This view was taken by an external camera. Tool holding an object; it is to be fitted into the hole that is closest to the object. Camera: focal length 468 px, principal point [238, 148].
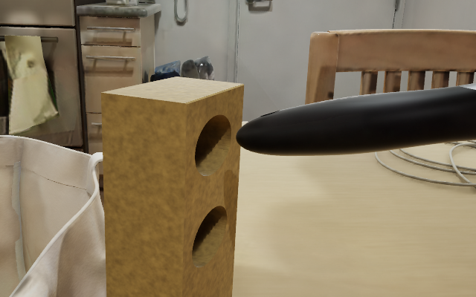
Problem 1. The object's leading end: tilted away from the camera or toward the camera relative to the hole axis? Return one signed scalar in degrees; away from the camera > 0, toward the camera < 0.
3.5
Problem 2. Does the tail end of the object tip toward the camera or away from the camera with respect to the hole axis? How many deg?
Toward, 3.5°
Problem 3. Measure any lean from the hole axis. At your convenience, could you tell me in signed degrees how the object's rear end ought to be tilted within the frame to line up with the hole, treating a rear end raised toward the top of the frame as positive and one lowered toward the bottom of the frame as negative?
-13.6°
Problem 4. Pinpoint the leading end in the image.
[237, 137]
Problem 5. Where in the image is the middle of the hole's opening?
[214, 145]
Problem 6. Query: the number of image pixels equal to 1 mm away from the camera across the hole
1.0
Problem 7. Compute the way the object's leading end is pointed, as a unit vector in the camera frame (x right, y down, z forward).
[-0.92, 0.09, 0.38]
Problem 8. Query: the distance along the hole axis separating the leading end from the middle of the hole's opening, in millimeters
8.4 mm
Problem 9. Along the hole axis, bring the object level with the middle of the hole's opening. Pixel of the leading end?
[216, 134]
